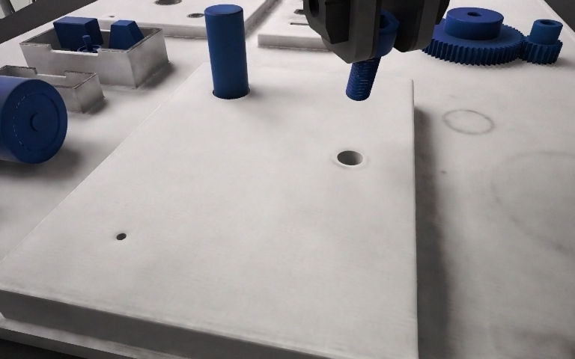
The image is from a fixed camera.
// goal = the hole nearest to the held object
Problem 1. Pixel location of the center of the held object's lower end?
[357, 93]
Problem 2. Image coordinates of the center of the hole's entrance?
[350, 157]
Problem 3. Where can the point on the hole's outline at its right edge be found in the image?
[363, 158]
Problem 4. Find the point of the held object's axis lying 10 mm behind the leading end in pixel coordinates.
[363, 70]
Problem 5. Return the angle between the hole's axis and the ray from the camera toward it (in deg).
56°
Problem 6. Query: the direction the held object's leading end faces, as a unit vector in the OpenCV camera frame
[-0.07, 0.57, 0.82]
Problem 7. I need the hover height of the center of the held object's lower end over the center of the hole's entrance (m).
0.0202 m
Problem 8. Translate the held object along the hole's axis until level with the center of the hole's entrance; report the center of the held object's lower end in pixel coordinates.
[352, 144]
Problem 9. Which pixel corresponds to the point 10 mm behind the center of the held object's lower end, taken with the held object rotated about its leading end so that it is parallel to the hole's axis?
[360, 65]
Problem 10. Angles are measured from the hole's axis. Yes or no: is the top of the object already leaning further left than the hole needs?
no
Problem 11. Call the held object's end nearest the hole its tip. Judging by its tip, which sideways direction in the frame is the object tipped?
Left
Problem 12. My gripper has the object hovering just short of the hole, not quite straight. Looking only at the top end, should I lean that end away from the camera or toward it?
Away from the camera.
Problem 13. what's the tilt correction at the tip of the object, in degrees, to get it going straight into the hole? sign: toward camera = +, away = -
+17°
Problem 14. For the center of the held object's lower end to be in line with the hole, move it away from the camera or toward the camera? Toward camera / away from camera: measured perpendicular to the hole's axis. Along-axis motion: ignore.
toward
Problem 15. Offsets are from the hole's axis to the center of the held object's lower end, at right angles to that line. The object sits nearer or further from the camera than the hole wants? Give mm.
Further, 8.9 mm.
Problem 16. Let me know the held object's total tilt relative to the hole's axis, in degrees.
19°
